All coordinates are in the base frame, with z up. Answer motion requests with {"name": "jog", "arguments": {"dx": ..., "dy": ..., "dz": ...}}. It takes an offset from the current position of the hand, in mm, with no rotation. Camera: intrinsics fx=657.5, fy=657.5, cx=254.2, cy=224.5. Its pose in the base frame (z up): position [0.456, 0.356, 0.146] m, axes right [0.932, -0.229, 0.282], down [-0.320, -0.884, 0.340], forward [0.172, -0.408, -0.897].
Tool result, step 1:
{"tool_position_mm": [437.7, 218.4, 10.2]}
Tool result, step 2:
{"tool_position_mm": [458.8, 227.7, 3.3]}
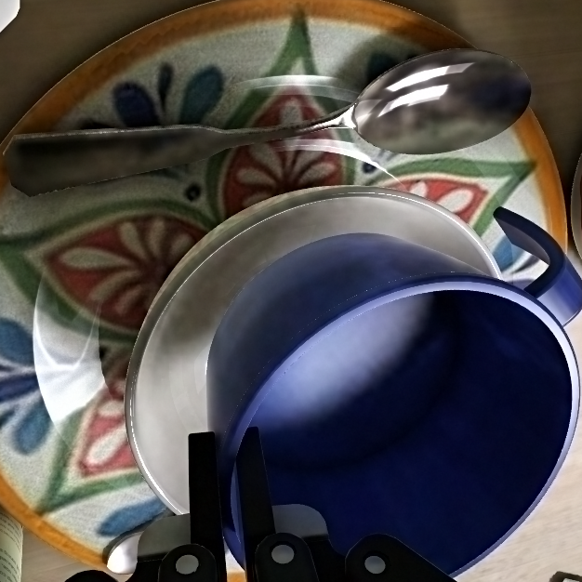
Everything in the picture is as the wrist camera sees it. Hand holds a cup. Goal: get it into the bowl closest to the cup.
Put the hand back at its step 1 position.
{"name": "jog", "arguments": {"dx": -21.1, "dy": -9.3, "dz": 6.9}}
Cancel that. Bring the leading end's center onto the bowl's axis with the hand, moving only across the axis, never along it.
{"name": "jog", "arguments": {"dx": -4.2, "dy": -11.2, "dz": 0.0}}
